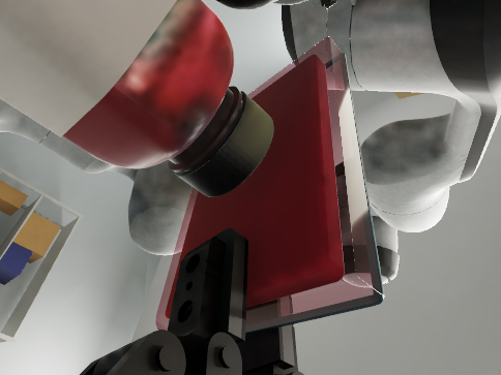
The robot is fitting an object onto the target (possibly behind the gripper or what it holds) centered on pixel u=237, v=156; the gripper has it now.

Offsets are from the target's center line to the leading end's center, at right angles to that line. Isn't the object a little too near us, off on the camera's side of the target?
Yes

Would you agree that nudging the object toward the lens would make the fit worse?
Yes

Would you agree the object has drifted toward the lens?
Yes
